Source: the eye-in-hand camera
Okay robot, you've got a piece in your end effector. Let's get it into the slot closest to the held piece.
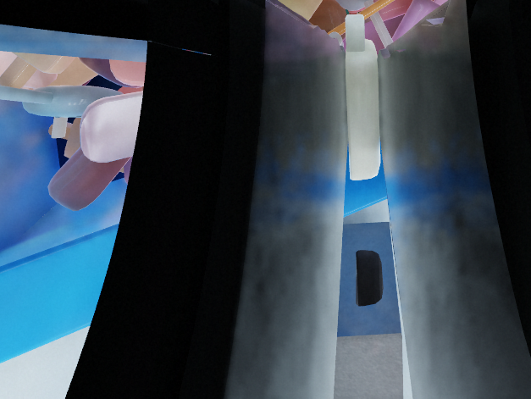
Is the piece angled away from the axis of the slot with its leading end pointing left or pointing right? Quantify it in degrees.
left, 1°

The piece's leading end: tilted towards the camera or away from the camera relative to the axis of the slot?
away

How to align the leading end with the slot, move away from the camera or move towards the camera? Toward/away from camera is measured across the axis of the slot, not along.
away

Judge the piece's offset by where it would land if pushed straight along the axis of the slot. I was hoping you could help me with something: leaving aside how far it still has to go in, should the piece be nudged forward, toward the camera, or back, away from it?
back
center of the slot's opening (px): (369, 275)
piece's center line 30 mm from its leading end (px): (360, 28)
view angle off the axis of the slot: 42°
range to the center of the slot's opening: 12.1 cm
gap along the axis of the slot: 38 mm
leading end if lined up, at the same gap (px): (363, 139)
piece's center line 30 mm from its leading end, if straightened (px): (358, 27)
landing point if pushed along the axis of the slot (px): (370, 314)
